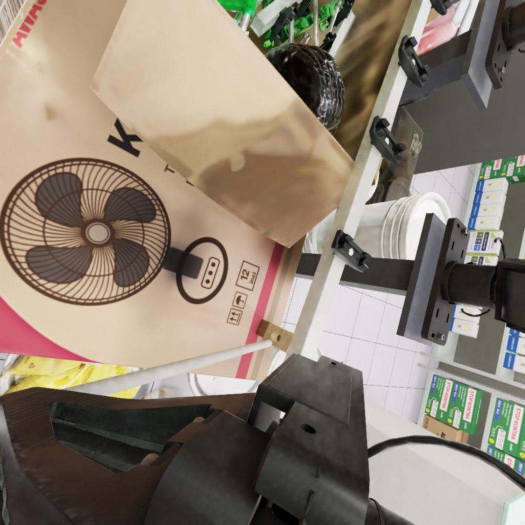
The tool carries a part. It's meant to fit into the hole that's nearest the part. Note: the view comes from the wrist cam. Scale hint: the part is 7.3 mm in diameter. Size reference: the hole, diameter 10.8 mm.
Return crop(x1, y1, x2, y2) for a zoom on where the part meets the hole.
crop(220, 280, 320, 380)
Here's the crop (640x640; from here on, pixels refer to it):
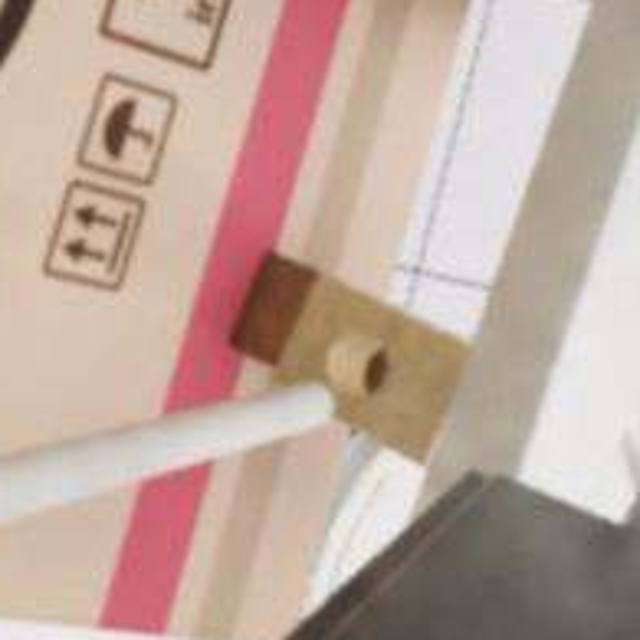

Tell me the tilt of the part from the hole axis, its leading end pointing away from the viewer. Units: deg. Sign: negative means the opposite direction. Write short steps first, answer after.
Leading end at [312, 403]
50 mm back along its center line: [169, 442]
If it were straight, that would be at [158, 360]
The difference has a component of 30.7 px toward the viewer
At about 6.2 px/mm, that's 30.7 / 6.2 = 5.0 mm
Its back end leans asin(5.0 / 50) = 6° that way, so its leading end points away from the viewer
=> +6

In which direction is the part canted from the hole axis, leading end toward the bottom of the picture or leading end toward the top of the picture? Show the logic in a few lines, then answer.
Leading end at [312, 403]
50 mm back along its center line: [169, 442]
If it were straight, that would be at [158, 360]
The difference has a component of 74.8 px toward the bottom of the picture
At about 7.51 px/mm, that's 74.8 / 7.51 = 10.0 mm
Its back end leans asin(10.0 / 50) = 12° that way, so its leading end points toward the top of the picture
=> up

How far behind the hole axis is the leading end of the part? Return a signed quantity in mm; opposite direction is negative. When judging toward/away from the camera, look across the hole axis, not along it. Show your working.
Leading end at [312, 403], hole at [356, 364]
Gap along the axis ≈ 5.9 mm
Pushed straight in, it lands at [327, 408]
Its miss has a component of 16.0 px away from the viewer
Scale that way ≈ 5.49 px/mm
Offset = 16.0 / 5.49 = 2.9 mm
=> +2.9

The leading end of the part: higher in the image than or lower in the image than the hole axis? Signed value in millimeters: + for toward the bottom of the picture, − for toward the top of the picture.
+8.0

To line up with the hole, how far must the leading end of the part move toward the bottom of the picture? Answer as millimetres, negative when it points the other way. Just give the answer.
-8.0

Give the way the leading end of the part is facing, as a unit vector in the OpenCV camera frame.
[0.41, 0.15, 0.90]

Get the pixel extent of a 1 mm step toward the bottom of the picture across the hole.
6.2

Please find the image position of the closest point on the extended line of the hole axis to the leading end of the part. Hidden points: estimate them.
[341, 359]
